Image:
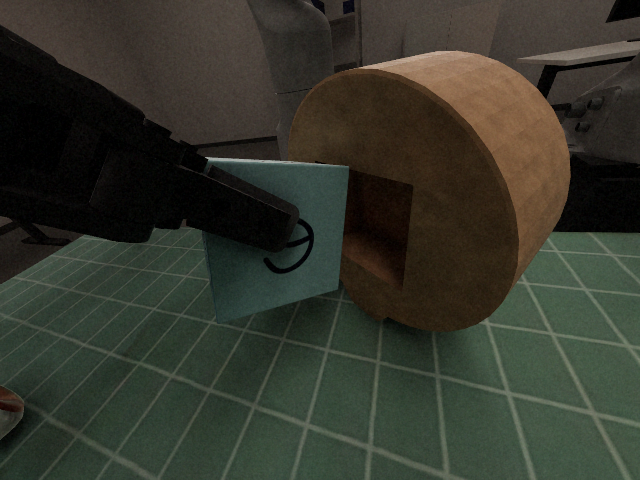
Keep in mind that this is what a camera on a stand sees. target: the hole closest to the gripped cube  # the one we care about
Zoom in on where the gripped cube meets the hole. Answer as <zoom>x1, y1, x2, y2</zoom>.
<zoom>280, 90, 570, 380</zoom>
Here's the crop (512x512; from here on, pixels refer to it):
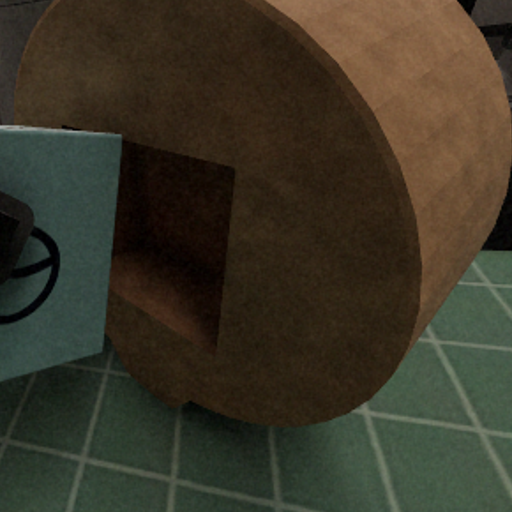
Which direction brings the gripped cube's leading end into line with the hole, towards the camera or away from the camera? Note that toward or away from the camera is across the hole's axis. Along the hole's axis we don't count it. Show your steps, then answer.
Leading end at (59, 227), hole at (137, 238)
Gap along the axis ≈ 15.4 mm
Pushed straight in, it lands at (90, 210)
Its miss has a component of 25.9 px away from the camera
Scale that way ≈ 1.47 px/mm
Offset = 25.9 / 1.47 = 17.6 mm
=> towards
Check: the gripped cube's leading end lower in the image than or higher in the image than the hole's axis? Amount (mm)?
18.1 mm higher
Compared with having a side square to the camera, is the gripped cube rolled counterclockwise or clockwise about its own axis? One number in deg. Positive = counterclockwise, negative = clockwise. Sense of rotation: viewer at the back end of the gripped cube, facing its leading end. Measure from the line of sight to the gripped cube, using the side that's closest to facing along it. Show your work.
Across its leading end, its midline runs from (56, 310) to (63, 129)
Square to the camera, that would run from (68, 317) to (50, 132)
So it's rolled about 17° clockwise
=> -17
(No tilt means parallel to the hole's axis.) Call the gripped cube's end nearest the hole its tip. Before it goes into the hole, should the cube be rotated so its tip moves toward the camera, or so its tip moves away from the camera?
It should be rotated so its tip moves toward the camera.
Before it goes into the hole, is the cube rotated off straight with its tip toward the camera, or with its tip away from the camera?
It's rotated with its tip away from the camera.
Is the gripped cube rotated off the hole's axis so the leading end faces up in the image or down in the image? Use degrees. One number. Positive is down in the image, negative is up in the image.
20
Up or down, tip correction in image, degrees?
Up 20°
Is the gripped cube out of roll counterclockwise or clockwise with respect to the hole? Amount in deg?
8° counterclockwise
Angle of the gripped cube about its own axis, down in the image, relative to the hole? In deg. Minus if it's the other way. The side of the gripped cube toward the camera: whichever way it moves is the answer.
-8
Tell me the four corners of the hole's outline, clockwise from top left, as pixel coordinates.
(61, 124), (235, 167), (215, 357), (87, 274)
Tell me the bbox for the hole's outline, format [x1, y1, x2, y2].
[61, 124, 235, 357]
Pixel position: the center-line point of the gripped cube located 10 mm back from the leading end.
(35, 229)
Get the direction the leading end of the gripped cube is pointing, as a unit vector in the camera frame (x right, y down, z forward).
[0.87, -0.13, 0.48]
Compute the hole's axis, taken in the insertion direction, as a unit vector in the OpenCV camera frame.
[0.77, -0.48, 0.42]
